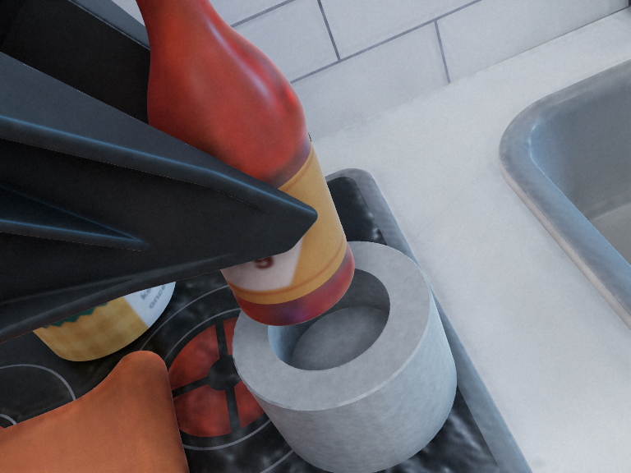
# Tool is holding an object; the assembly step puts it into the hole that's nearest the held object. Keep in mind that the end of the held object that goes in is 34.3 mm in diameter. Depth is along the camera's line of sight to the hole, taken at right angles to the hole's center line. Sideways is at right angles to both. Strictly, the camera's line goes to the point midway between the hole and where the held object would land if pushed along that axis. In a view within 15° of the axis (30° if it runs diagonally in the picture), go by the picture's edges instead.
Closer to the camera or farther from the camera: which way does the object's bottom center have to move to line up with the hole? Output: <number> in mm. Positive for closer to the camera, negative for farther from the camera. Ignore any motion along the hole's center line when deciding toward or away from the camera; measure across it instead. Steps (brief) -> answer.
Bottom at (297, 281), hole at (327, 315)
Gap along the axis ≈ 13.7 mm
Pushed straight in, it lands at (313, 311)
Its miss has a component of 10.1 px farther from the camera
Scale that way ≈ 2.5 px/mm
Offset = 10.1 / 2.5 = 4.0 mm
Final answer: 4.0
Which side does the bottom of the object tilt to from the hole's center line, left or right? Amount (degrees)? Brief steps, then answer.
Bottom at (297, 281)
50 mm back along its center line: (232, 136)
If it were straight, that would be at (222, 140)
The difference has a component of 10.6 px right
At about 4.36 px/mm, that's 10.6 / 4.36 = 2.4 mm
Its back end leans asin(2.4 / 50) = 3° that way, so its bottom points left
Final answer: Left, 3°
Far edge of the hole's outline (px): (307, 277)
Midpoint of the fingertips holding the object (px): (291, 192)
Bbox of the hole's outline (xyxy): [268, 267, 390, 370]
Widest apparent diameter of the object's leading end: 121 px
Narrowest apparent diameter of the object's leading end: 82 px
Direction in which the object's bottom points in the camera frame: [0.28, 0.71, 0.64]
